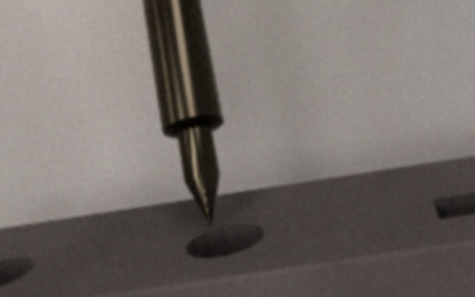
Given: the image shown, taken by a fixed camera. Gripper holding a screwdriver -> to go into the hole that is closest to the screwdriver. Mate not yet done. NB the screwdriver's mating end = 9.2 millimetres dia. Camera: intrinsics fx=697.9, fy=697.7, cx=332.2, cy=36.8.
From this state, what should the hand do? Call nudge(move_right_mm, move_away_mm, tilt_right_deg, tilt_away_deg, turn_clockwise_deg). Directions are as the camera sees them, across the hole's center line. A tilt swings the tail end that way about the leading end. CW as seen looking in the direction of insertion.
nudge(1.6, -5.2, -1, -30, 0)
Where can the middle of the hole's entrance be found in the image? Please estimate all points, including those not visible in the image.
(225, 240)
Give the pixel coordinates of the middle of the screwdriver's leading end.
(210, 226)
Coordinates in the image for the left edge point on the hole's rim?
(185, 250)
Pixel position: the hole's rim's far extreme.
(222, 227)
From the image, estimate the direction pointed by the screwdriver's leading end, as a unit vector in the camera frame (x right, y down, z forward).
[0.24, 0.88, -0.40]
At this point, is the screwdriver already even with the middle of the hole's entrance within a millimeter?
Yes
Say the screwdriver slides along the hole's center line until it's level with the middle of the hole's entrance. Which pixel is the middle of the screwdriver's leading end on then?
(211, 230)
